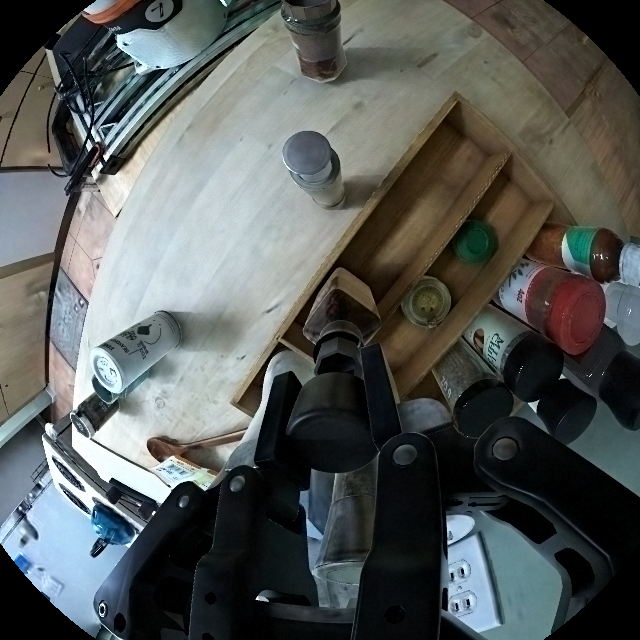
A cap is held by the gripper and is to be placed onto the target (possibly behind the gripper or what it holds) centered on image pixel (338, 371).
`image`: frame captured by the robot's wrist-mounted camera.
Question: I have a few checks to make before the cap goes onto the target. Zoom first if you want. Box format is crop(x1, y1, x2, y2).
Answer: crop(270, 290, 470, 490)
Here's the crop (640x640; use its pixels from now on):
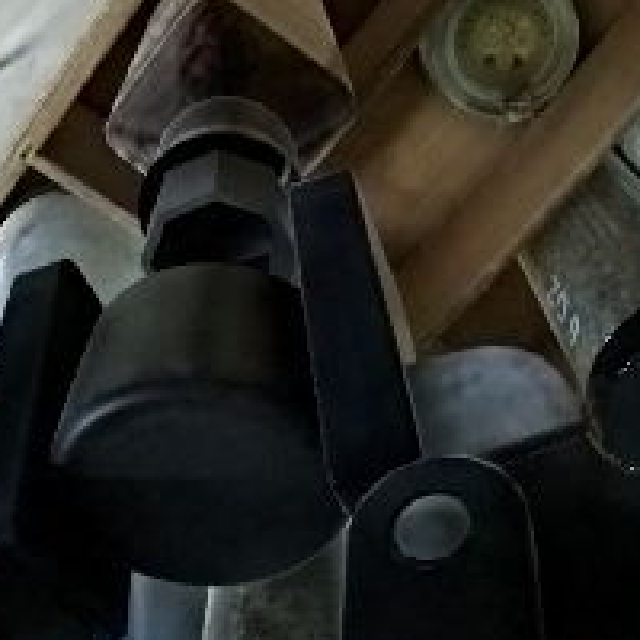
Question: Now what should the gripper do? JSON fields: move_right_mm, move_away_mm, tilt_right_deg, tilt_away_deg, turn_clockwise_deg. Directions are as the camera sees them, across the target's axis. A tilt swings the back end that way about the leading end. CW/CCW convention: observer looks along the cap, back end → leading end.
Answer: {"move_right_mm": -0.5, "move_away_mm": 5.9, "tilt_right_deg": 1, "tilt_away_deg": -1, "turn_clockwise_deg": 0}
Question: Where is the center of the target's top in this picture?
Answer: (219, 262)
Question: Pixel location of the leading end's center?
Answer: (215, 371)
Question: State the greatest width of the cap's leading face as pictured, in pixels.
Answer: 258 px
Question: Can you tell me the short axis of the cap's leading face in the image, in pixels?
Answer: 198 px
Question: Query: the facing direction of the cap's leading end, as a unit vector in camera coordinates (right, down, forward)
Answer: [0.11, -0.35, 0.93]
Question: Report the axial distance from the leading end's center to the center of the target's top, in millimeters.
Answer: 32.2 mm
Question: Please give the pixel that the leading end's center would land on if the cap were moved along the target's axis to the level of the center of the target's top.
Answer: (225, 225)
